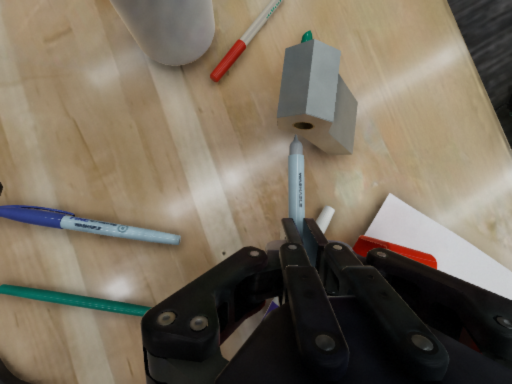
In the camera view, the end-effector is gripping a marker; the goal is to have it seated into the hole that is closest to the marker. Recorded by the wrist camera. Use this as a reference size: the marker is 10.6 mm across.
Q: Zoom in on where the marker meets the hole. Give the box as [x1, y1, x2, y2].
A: [250, 120, 350, 220]
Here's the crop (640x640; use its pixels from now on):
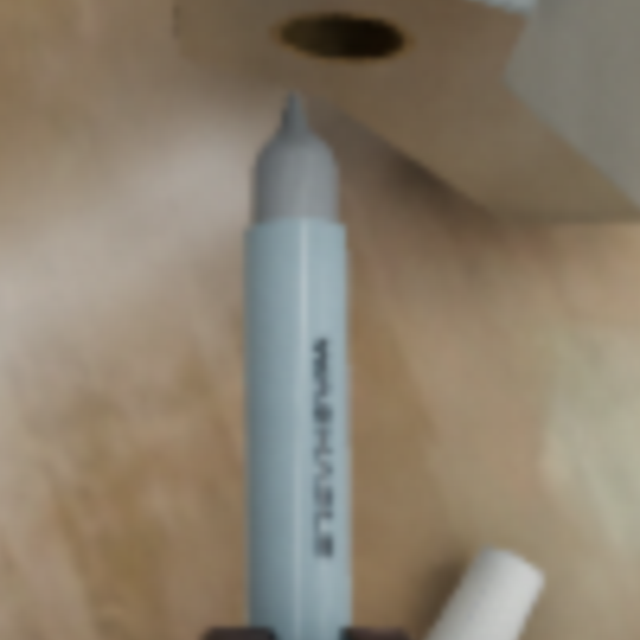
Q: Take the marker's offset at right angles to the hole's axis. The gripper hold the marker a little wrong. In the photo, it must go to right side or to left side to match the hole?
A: Right side
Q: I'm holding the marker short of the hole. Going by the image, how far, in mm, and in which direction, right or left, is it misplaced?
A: 4.3 mm, left
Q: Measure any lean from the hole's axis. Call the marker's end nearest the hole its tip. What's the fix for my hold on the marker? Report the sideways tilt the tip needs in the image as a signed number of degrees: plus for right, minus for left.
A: 7°
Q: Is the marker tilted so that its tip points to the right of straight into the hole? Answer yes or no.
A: no
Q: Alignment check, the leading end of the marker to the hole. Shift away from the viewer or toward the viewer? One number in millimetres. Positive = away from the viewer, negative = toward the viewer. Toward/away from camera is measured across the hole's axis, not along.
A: -6.4
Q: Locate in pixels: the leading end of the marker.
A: x=293, y=93
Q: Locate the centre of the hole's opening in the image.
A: x=342, y=38
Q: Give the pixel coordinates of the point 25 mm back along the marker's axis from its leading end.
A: x=294, y=329
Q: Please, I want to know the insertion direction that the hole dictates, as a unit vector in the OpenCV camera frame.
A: [0.13, -0.99, 0.09]
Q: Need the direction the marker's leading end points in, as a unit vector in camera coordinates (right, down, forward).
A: [0.01, -0.99, 0.12]
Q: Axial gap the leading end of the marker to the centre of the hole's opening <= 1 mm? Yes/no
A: no
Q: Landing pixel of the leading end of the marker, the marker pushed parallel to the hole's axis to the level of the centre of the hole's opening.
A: x=297, y=56
